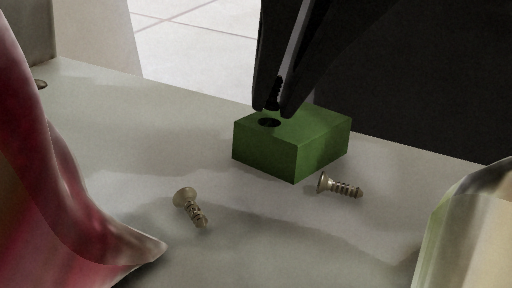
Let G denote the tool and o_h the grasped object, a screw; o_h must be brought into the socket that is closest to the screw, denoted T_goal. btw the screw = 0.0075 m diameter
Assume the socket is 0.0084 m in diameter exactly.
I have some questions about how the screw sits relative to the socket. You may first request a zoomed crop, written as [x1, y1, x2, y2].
[220, 30, 320, 130]
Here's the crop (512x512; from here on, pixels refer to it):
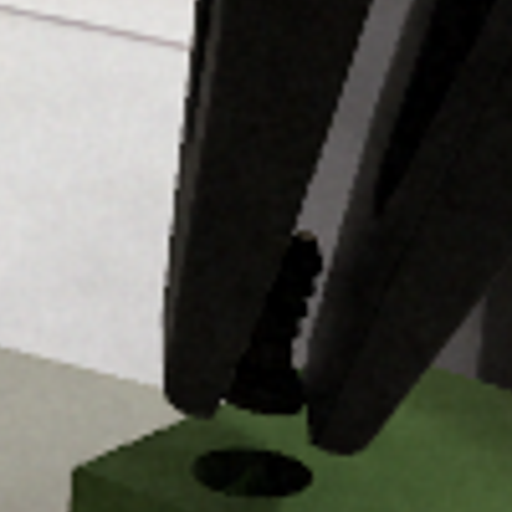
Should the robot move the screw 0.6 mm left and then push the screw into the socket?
No. That move goes the wrong way. Swing the screw's top 13° left and 4° away from the camera, pivoting on its lower end. Move the screw 0.6 mm right. Then push it straight in.
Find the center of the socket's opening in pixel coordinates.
(251, 472)
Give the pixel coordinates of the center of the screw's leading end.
(250, 390)
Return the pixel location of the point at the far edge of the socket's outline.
(254, 448)
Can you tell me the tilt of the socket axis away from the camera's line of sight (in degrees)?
66°
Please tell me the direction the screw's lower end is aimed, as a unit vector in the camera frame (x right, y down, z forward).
[-0.30, 0.83, 0.48]
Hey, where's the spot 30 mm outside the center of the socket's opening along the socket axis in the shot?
(290, 48)
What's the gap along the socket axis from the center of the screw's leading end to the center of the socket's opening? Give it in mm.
6.0 mm
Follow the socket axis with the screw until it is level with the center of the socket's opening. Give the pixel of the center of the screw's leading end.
(243, 470)
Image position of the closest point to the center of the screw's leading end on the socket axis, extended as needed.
(259, 392)
